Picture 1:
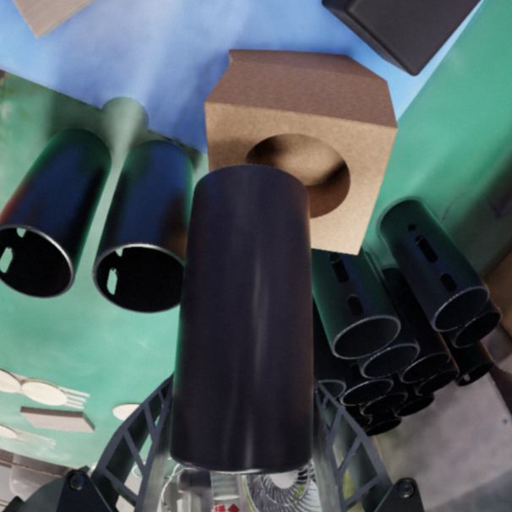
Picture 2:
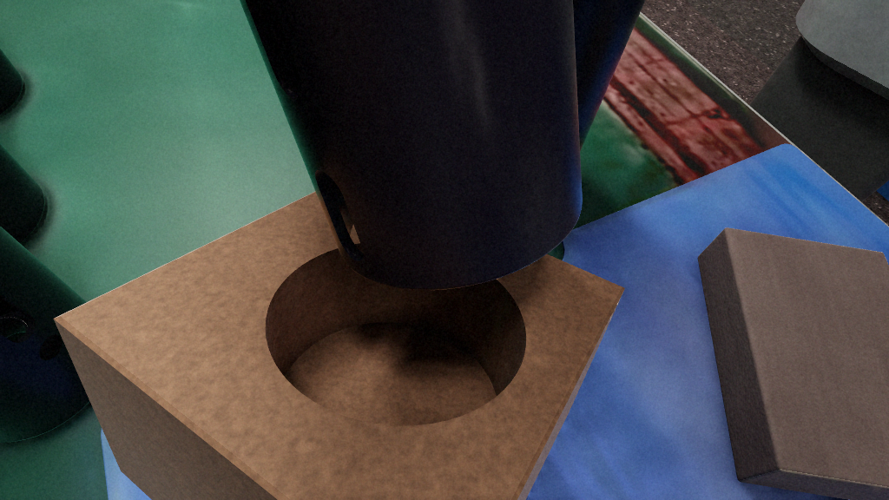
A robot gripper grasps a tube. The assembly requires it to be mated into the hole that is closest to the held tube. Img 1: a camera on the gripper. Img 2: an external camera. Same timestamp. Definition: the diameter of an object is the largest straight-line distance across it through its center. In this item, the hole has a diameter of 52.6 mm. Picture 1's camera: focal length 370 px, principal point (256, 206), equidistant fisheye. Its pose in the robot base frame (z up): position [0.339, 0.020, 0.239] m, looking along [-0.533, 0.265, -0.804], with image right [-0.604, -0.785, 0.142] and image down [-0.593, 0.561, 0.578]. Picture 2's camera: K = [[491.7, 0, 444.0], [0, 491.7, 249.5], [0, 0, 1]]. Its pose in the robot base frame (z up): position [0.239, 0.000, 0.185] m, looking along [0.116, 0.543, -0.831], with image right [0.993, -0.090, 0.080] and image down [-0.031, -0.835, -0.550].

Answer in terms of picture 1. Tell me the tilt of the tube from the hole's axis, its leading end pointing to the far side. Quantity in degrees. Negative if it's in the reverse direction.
-15.3
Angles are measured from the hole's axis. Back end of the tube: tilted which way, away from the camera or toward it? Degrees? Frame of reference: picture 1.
Away from the camera, 15.3°
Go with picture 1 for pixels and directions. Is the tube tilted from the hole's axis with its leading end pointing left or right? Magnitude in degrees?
11.7° left
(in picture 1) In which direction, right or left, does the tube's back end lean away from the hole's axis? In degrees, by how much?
11.7° right
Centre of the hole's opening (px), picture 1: (295, 180)
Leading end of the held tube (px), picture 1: (251, 196)
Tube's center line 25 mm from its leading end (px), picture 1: (248, 247)
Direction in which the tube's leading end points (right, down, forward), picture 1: [0.03, -0.87, 0.49]
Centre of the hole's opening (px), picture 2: (400, 314)
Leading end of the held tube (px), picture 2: (456, 213)
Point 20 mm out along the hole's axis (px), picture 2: (409, 234)
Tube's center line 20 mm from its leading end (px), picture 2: (437, 125)
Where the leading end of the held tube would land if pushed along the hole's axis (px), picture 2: (446, 272)
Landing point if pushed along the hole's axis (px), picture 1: (258, 174)
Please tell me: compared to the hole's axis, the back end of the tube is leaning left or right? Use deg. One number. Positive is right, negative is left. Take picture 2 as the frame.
-19.2
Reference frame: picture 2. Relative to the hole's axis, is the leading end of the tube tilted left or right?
Right
